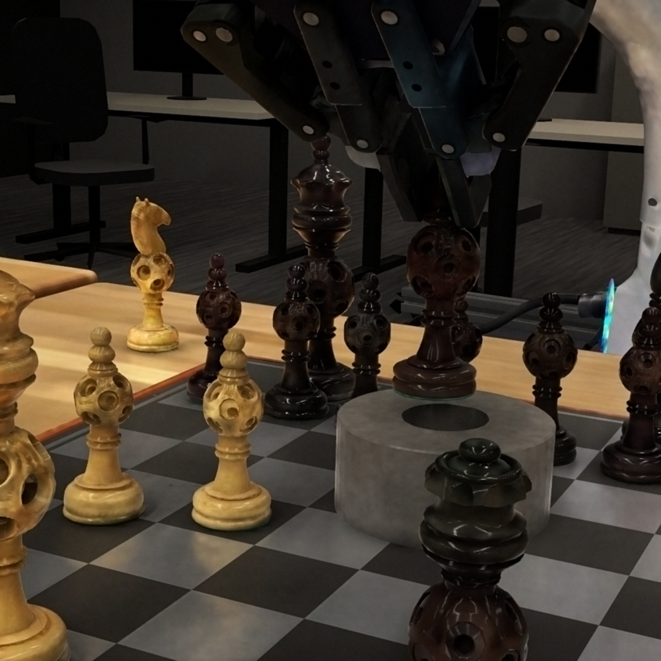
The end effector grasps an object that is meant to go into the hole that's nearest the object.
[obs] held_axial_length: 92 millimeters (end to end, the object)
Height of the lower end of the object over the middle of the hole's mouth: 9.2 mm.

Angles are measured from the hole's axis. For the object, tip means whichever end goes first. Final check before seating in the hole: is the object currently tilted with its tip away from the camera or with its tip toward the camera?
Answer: It is tilted with its tip 4° toward the camera.

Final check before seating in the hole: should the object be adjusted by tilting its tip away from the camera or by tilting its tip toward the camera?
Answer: It should be adjusted by tilting its tip 4° away from the camera.

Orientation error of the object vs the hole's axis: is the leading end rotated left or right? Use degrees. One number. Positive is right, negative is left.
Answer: -1

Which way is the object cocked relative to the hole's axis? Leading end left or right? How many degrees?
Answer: 1° left

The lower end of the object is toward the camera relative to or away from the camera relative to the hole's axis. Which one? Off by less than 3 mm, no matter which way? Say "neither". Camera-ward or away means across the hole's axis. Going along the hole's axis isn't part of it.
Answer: neither

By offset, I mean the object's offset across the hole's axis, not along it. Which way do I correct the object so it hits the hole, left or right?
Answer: right

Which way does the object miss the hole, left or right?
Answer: left
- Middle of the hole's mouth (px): x=445, y=417
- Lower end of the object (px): x=433, y=391
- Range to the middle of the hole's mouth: 45.7 cm
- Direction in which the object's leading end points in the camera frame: [-0.05, 0.98, 0.17]
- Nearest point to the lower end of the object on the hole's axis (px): x=447, y=392
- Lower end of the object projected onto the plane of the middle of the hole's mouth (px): x=432, y=415
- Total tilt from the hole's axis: 4°
